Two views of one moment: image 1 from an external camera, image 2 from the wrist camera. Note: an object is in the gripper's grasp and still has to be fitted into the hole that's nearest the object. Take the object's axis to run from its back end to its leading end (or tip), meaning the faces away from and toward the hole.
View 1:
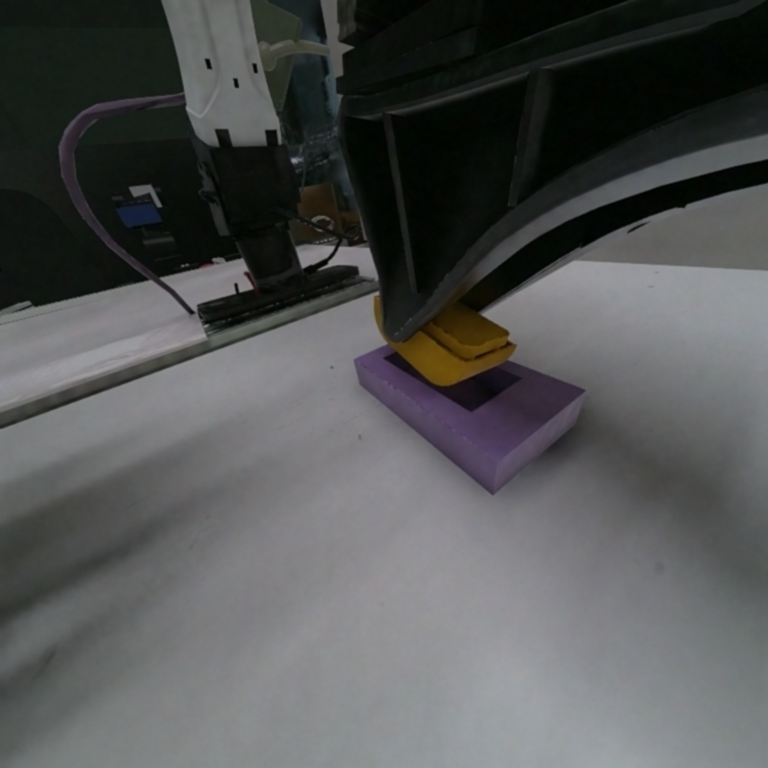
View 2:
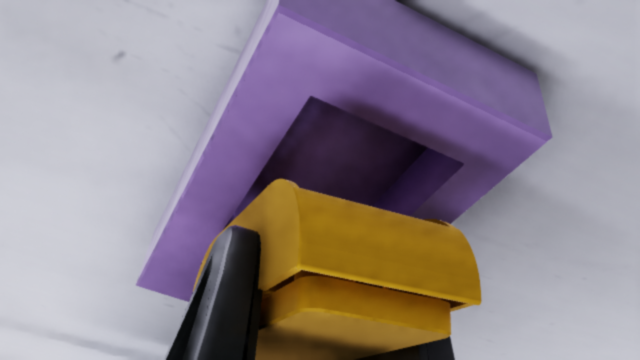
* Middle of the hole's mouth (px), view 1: (443, 366)
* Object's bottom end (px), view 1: (430, 352)
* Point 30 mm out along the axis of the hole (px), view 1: (442, 310)
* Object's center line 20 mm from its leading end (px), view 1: (439, 316)
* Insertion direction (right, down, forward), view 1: [0.15, 0.81, 0.56]
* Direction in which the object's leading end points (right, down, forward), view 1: [-0.10, 0.75, 0.66]
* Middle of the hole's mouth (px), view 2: (314, 221)
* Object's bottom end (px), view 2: (312, 229)
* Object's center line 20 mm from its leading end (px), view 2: (305, 327)
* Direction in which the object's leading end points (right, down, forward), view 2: [0.06, -0.90, 0.43]
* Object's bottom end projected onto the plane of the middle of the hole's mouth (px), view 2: (316, 201)
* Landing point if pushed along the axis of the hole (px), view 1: (431, 364)
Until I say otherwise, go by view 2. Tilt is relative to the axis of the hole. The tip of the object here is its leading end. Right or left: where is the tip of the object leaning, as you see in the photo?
left
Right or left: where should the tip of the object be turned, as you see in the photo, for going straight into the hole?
right
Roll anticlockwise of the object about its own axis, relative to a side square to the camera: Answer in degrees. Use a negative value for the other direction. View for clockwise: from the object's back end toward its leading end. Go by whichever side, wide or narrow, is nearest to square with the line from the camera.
-23.9
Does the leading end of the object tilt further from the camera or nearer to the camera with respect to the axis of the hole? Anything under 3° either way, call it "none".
Nearer
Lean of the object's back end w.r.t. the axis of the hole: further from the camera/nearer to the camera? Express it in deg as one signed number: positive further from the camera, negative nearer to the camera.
15.6
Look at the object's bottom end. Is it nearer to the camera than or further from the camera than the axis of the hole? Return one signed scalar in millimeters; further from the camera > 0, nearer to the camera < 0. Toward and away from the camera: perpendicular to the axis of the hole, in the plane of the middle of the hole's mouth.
-7.0
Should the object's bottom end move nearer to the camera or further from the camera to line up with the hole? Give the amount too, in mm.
Further, 7.0 mm
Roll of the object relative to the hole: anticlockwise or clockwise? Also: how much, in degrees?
Clockwise, 0.7°
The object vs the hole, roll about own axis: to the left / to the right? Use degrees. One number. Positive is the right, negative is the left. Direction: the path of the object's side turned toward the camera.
0.7
